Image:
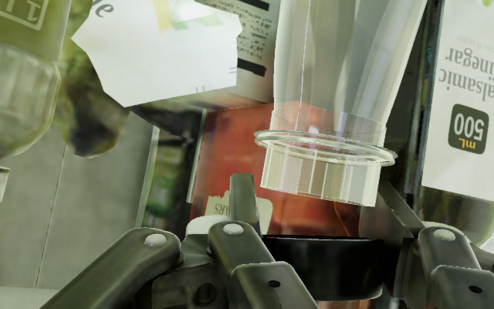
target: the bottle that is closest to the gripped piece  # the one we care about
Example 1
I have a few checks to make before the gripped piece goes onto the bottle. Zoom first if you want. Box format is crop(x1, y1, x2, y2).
crop(170, 49, 430, 309)
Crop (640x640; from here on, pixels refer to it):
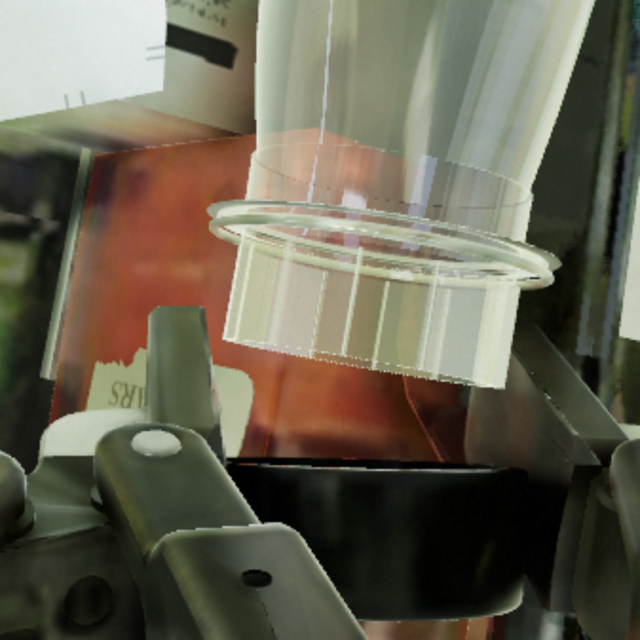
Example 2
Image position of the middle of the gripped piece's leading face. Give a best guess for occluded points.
(355, 462)
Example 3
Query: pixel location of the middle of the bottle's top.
(358, 363)
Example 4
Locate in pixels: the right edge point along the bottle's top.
(501, 388)
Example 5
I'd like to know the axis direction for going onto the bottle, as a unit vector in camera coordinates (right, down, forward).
[0.18, -0.98, 0.09]
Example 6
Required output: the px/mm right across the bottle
8.2
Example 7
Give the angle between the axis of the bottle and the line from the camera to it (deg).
88
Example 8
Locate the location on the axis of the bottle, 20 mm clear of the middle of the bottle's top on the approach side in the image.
(331, 525)
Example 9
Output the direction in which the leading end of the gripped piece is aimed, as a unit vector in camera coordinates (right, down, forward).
[0.03, -0.99, 0.12]
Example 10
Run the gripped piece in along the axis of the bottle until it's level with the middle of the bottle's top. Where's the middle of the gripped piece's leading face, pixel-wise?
(371, 365)
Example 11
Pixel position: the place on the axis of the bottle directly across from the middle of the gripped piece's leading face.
(342, 459)
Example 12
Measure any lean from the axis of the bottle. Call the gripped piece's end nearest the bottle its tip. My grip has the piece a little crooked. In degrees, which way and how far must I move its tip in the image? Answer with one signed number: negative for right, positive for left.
-9°
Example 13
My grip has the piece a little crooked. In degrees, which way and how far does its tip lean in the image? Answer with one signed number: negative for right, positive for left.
9°
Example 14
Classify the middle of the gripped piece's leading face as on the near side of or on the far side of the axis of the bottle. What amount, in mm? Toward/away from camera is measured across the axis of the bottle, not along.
Can't tell exactly from this view: probably between 20.0 mm to the near side and 11.0 mm to the far side. I'd look again from closer, or from another side.
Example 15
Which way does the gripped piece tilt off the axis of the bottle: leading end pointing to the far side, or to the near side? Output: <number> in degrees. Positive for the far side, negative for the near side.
1
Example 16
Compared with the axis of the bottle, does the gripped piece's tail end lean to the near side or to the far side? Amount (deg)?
1° to the near side
